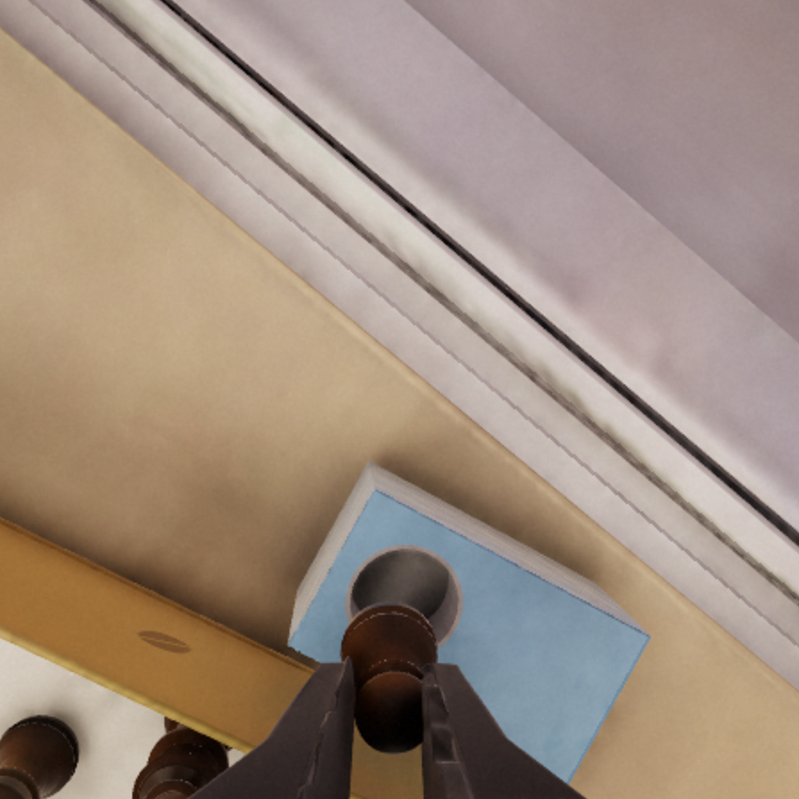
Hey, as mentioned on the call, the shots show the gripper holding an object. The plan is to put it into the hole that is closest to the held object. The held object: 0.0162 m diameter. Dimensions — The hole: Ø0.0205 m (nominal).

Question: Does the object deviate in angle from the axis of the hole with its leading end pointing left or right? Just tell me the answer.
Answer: right
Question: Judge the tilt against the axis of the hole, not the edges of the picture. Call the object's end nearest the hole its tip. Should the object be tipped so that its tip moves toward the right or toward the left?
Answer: Its tip should move toward the left.
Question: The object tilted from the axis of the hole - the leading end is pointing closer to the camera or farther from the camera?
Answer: closer
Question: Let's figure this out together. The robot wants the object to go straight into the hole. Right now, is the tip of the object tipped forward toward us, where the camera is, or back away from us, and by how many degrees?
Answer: Forward toward us, 7 degrees.
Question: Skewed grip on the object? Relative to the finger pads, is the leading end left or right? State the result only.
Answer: left
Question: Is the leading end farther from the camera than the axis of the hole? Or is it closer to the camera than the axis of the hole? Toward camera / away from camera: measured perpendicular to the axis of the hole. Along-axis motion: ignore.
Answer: farther
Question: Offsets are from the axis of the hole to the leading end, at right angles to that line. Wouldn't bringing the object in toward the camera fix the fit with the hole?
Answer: Yes
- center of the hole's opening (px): (404, 602)
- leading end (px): (388, 642)
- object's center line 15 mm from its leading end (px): (391, 684)
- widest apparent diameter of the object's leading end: 92 px
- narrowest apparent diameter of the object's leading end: 85 px
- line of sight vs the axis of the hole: 16°
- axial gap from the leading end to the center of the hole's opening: 17 mm
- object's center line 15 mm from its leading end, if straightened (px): (392, 673)
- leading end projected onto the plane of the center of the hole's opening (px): (384, 613)
